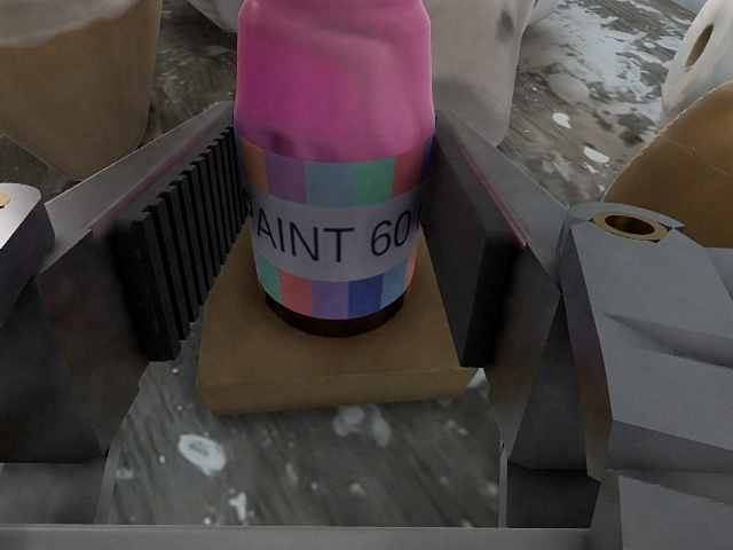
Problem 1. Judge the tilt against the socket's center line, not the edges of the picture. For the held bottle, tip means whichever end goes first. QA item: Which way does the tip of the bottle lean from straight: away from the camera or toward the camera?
The tip leans 12° toward the camera.
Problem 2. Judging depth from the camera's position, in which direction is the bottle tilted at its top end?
Away from the camera's position
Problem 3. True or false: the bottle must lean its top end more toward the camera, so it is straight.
True
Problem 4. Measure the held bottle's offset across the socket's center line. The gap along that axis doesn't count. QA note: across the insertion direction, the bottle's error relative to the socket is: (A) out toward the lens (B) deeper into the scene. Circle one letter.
A
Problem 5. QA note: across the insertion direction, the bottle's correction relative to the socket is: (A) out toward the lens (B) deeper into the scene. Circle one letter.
B
